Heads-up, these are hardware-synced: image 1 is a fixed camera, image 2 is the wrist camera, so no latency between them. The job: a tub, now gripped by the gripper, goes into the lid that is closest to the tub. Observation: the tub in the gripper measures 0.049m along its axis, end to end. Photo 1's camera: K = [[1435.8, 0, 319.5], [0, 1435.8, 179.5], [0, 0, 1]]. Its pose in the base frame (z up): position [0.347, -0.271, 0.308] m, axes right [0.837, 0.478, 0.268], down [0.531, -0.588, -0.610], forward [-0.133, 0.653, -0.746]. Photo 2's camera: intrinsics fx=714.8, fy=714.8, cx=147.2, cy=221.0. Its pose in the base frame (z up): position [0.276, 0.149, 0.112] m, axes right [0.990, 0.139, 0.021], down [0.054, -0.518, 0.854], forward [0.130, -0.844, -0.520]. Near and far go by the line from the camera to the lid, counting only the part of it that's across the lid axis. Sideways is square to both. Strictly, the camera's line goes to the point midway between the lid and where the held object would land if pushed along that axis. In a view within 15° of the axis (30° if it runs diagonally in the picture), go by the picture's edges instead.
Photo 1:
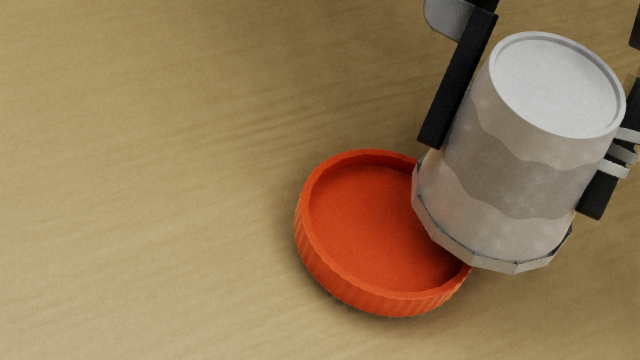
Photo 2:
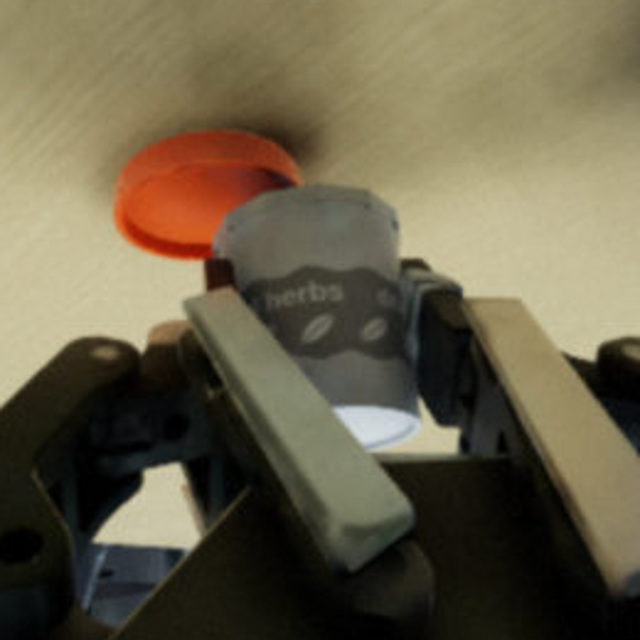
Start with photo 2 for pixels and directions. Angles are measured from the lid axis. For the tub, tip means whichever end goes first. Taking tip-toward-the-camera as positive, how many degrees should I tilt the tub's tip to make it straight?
2 degrees
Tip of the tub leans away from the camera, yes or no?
Yes
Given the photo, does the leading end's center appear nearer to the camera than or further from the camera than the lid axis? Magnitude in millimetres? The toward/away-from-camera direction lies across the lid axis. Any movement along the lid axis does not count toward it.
6 mm nearer
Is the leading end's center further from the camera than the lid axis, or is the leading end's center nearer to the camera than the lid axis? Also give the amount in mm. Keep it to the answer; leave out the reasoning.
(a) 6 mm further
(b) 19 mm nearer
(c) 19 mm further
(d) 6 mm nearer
d
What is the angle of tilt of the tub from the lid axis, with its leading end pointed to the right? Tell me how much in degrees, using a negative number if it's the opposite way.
1
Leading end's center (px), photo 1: (488,206)
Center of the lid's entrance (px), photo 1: (390,221)
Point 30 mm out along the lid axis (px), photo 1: (425,153)
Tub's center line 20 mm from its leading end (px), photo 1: (515,159)
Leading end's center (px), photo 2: (303,236)
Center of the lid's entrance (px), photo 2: (209,216)
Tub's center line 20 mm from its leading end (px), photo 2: (314,309)
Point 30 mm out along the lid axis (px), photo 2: (217,319)
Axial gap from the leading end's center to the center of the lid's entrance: 12 mm
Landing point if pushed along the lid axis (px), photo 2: (297,195)
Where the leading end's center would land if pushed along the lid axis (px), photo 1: (473,232)
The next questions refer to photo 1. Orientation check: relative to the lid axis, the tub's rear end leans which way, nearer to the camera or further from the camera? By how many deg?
1 degree further
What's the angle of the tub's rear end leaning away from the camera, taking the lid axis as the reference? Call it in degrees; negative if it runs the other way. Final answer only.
1
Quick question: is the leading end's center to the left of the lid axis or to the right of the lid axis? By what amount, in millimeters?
21 mm right
